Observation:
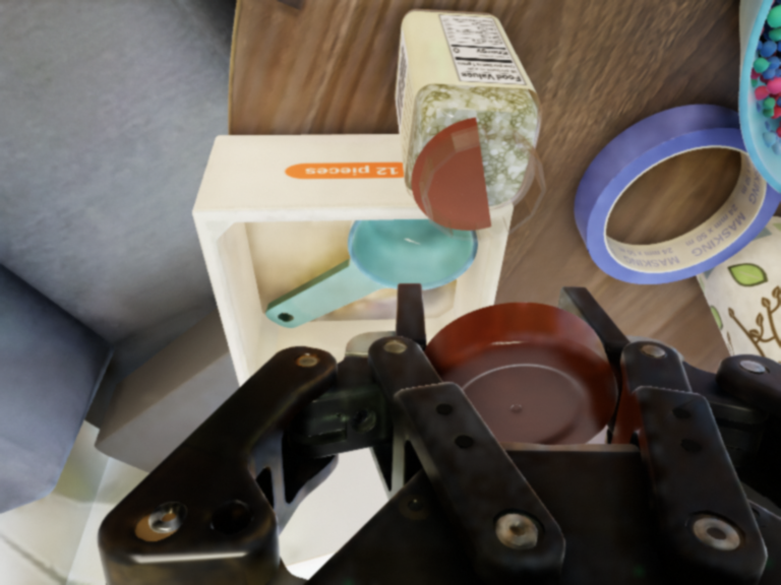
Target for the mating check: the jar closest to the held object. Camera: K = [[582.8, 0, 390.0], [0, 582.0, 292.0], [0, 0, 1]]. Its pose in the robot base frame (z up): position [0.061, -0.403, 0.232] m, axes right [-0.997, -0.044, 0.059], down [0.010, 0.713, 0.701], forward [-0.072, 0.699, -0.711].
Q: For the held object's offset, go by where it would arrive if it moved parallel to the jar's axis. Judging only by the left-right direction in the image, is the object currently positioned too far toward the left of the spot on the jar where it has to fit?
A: Yes
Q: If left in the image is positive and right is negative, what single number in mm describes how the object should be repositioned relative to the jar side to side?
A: -6.0 mm
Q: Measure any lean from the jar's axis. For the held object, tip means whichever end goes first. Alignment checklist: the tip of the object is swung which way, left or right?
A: right
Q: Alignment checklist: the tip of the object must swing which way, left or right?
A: left
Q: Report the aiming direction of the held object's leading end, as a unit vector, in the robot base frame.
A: [-0.08, 0.11, -0.99]
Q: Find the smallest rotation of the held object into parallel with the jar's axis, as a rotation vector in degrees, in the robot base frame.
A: [-6, -4, 0]
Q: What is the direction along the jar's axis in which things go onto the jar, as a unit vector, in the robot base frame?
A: [0.00, 0.00, -1.00]
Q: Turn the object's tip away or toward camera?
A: toward
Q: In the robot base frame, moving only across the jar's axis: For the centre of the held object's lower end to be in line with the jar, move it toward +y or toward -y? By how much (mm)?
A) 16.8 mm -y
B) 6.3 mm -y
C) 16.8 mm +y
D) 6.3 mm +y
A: B
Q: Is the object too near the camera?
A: No
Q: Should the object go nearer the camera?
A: Yes
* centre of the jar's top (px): (483, 194)
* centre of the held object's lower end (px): (508, 372)
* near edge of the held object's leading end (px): (489, 304)
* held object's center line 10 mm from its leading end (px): (515, 404)
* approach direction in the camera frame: [-0.06, -0.70, 0.71]
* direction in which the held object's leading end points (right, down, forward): [0.01, -0.62, 0.79]
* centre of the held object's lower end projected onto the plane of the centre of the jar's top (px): (467, 211)
